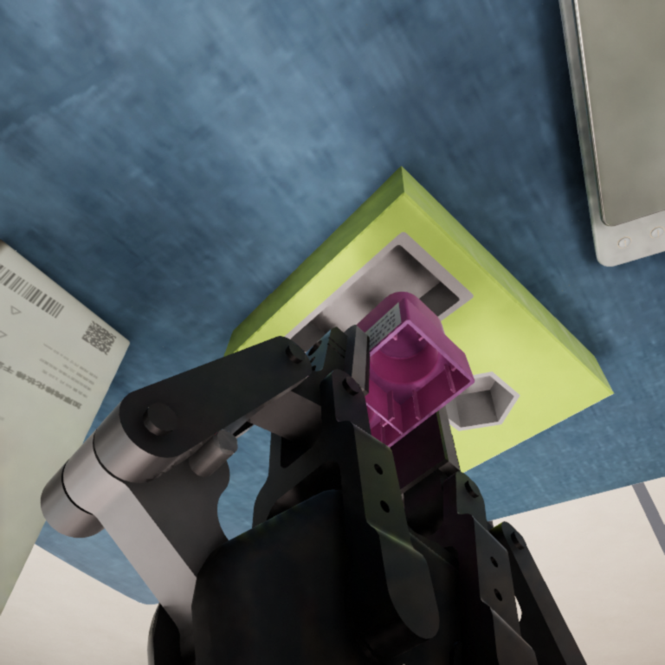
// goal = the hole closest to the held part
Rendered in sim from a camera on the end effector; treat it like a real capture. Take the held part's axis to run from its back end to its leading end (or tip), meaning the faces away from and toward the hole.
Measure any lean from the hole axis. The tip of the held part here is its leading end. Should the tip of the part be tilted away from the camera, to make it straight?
No
